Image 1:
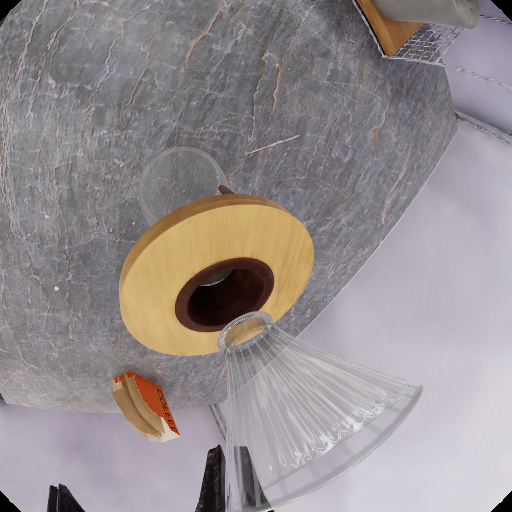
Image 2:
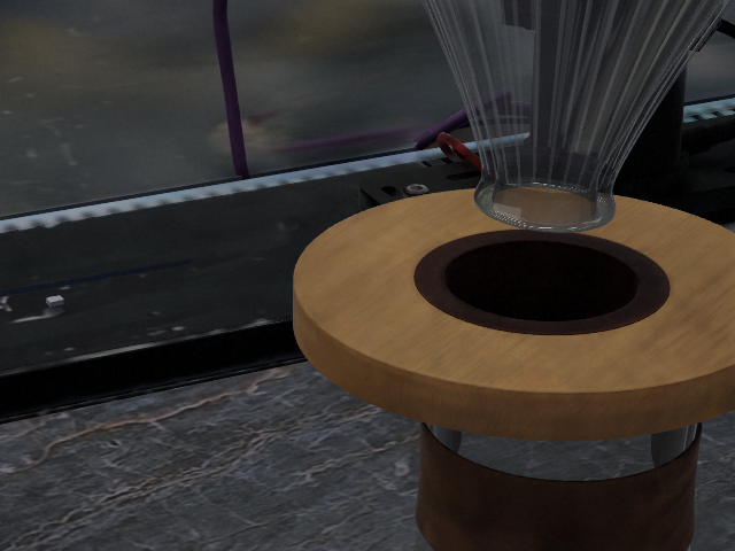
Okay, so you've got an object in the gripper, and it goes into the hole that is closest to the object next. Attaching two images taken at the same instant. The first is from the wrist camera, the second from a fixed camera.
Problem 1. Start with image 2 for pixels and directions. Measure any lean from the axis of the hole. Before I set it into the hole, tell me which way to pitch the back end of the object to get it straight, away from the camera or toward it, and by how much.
Toward the camera by 2°

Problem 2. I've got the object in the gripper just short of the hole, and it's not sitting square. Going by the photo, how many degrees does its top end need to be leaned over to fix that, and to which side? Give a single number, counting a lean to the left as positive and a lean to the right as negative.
3°

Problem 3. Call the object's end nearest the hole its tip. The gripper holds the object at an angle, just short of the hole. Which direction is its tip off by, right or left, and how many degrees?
Left, 3 degrees

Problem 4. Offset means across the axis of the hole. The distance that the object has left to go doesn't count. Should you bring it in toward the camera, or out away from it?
Out away from it

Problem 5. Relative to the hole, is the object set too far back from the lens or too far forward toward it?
Too far forward toward the lens, 5.2 mm.

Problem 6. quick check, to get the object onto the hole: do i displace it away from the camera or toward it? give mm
away from the camera, 5.2 mm
